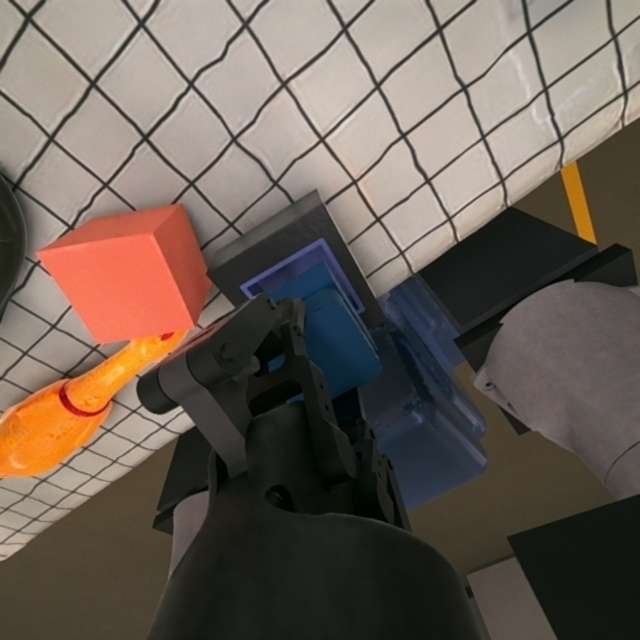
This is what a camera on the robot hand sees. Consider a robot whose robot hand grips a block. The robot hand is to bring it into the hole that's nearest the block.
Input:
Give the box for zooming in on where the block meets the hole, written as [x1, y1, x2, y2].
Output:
[190, 170, 430, 410]
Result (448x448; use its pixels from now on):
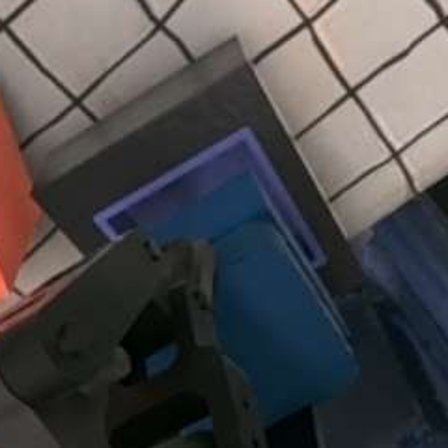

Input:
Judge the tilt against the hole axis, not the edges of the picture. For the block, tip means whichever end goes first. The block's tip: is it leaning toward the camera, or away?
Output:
away

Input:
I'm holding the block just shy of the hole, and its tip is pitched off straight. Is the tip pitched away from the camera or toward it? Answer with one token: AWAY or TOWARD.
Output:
AWAY

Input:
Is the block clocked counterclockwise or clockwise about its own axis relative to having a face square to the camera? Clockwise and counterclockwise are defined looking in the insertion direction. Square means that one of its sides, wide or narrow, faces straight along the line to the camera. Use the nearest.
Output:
counterclockwise

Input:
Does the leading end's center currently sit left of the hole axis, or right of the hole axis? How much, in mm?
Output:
right, 0.9 mm

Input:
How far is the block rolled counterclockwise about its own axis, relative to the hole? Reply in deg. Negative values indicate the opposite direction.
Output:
+1

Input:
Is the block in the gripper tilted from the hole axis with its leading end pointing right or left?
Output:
left
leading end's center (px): [221, 274]
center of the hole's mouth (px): [215, 240]
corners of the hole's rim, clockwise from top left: [104, 220], [244, 138], [317, 259], [191, 325]
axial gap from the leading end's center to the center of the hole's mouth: 24.7 mm
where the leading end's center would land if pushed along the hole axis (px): [217, 241]
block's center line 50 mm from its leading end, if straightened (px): [233, 361]
